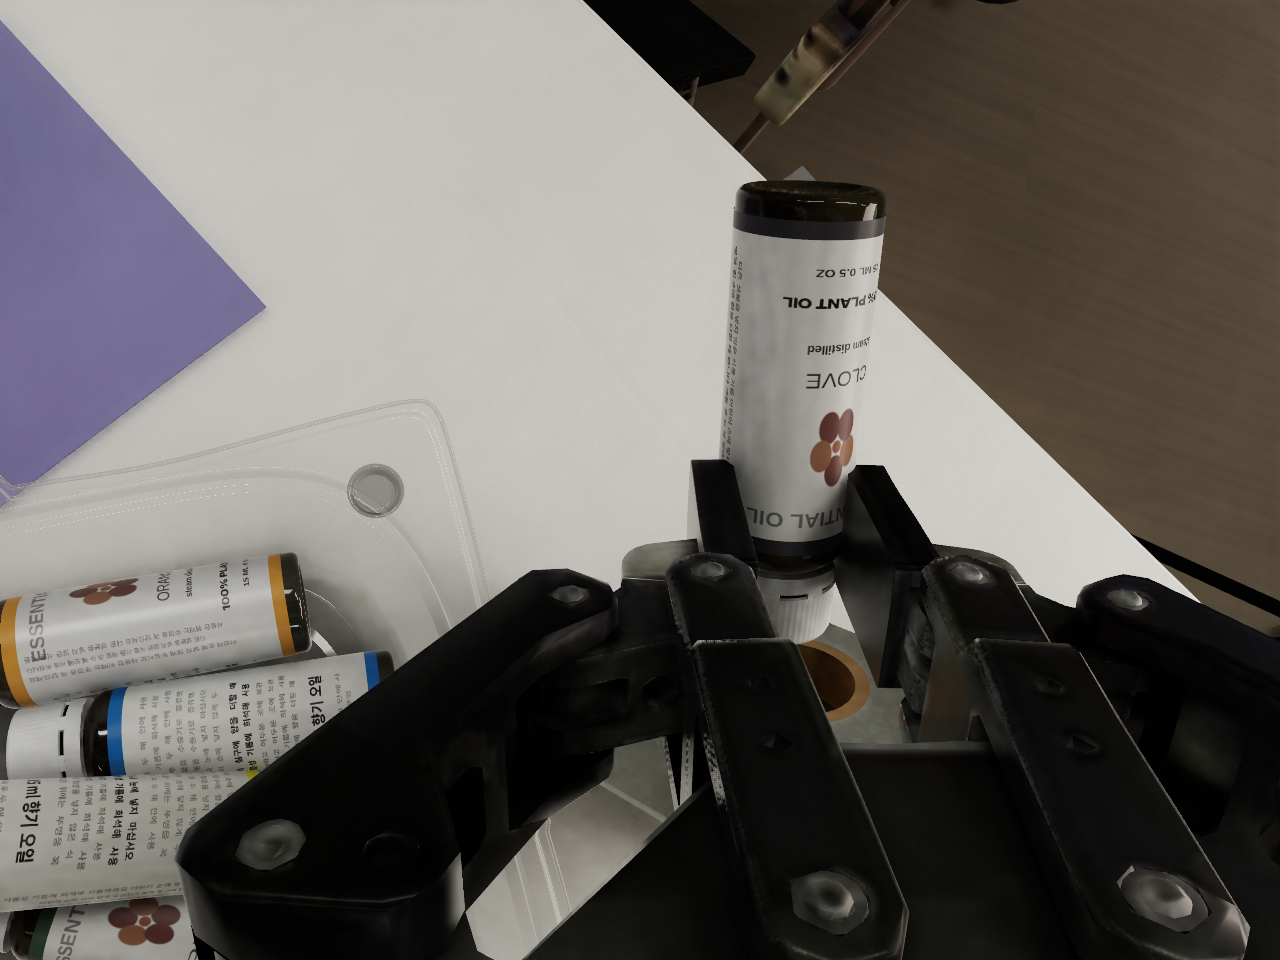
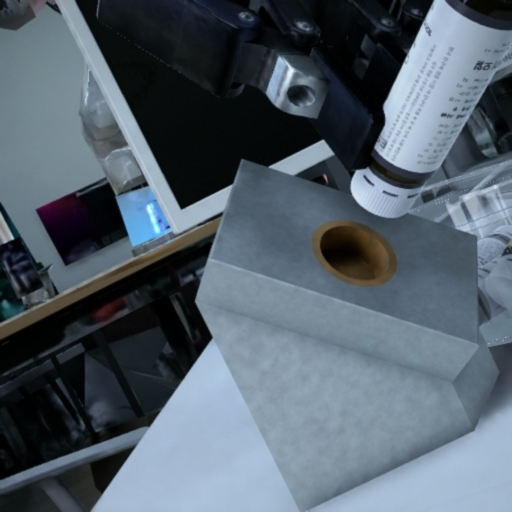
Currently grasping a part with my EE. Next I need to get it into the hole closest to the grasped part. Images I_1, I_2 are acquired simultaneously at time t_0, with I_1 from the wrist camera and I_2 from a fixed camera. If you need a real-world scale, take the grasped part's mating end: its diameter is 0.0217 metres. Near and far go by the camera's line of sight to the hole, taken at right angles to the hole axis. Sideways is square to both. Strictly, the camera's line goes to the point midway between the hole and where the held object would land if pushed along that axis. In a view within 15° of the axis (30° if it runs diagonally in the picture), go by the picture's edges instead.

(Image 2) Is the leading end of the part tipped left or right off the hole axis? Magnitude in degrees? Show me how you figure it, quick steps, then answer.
Leading end at (379, 196)
50 mm back along its center line: (445, 70)
If it were straight, that would be at (442, 69)
The difference has a component of 3.2 px right
At about 3.53 px/mm, that's 3.2 / 3.53 = 0.9 mm
Its rear end leans asin(0.9 / 50) = 1° that way, so its leading end points left
=> 1 degree left

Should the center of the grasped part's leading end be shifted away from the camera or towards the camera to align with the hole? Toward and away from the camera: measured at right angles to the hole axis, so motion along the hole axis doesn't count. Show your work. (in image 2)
Image 2: leading end at (379, 196), hole at (354, 252)
Image 1: leading end at (772, 616), hole at (794, 676)
Let g be the gap along the axis, d the offset away from image 2's camera, and s the offset to the right in image 2
s ≈ -0.8 mm
In image 2 it looks 20.3 mm out along the axis: 0.75 g + 0.67 d = 20.3
In image 1 it looks 10.4 mm out along the axis: 0.83 g - 0.45 d + 0.34 s = 10.4
Solving: g = 18.2 mm, d = 9.9 mm
=> Towards
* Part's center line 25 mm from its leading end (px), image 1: (783, 496)
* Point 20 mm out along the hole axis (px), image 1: (805, 591)
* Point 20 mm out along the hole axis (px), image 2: (375, 210)
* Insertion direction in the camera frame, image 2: [-0.24, 0.66, 0.71]
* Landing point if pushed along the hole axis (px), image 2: (361, 233)
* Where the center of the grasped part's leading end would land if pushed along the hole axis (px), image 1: (763, 696)
